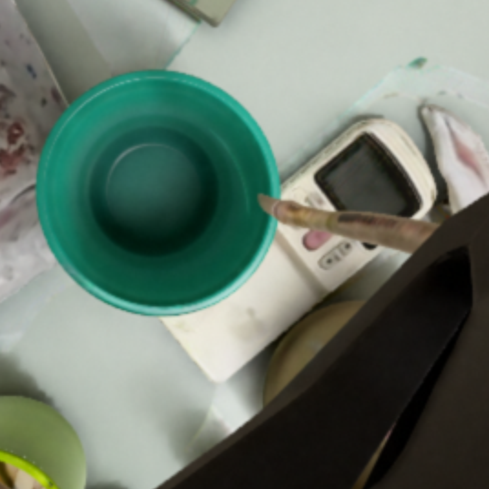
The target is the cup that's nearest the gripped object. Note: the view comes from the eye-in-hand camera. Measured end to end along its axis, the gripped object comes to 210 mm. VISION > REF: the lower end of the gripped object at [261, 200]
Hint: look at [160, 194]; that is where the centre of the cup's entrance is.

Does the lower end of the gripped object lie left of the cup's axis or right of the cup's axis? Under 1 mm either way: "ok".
right

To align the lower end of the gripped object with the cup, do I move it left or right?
left

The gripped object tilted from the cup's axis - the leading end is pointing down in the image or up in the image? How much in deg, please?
1° up

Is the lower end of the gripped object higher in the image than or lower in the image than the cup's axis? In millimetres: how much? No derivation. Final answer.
2.2 mm lower

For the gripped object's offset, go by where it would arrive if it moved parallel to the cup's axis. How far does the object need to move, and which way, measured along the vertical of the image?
2.2 mm toward the top

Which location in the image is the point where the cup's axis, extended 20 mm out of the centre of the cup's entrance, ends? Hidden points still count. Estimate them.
[161, 195]

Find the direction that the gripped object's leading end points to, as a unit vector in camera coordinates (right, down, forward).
[-0.15, -0.04, 0.99]

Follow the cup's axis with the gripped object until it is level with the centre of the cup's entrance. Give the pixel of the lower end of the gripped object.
[255, 199]

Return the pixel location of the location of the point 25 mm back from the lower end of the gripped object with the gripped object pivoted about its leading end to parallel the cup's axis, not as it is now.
[272, 202]

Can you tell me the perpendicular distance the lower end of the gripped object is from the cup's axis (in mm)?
33.9
